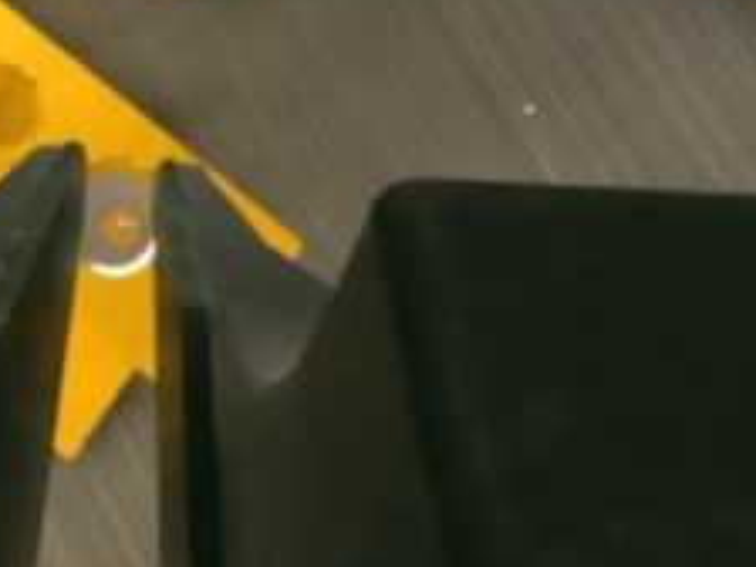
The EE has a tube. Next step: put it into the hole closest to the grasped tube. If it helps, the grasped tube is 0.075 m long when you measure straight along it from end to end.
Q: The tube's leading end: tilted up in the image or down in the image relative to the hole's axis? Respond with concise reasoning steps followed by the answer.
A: Leading end at (123, 225)
50 mm back along its center line: (118, 224)
If it were straight, that would be at (144, 255)
The difference has a component of 31.4 px up in the image
At about 7.23 px/mm, that's 31.4 / 7.23 = 4.3 mm
Its back end leans asin(4.3 / 50) = 5° that way, so its leading end points down in the image
=> down
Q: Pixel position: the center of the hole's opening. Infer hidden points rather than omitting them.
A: (112, 214)
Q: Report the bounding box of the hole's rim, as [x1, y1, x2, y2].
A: [57, 157, 166, 272]
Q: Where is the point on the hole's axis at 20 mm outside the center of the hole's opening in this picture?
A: (118, 222)
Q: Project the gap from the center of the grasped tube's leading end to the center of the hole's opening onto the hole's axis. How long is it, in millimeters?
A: Unclear when looking along the axis: about 0 to 14 mm. A look from the side would help.
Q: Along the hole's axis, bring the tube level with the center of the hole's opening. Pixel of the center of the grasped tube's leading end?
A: (120, 221)
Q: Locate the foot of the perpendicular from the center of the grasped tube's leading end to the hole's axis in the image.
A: (115, 217)
